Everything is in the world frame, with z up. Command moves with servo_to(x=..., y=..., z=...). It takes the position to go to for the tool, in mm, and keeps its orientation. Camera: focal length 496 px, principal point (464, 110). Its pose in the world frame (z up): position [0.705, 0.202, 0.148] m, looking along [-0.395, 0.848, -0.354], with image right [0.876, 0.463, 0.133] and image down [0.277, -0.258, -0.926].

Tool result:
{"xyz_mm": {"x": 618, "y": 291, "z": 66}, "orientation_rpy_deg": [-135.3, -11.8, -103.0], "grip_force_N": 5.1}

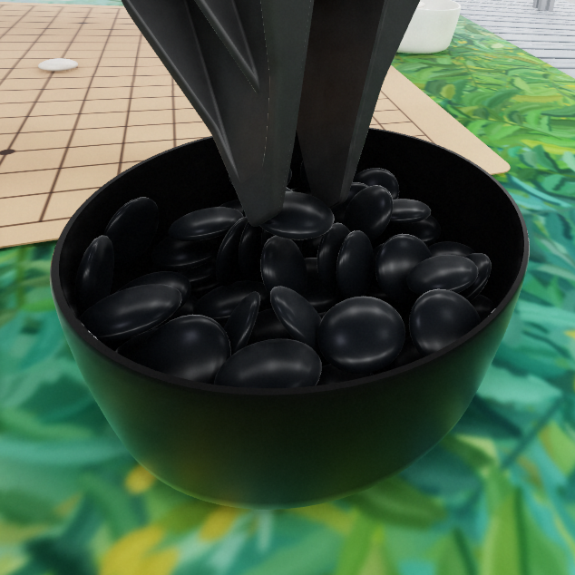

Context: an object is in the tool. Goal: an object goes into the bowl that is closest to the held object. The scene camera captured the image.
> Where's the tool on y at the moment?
291 mm
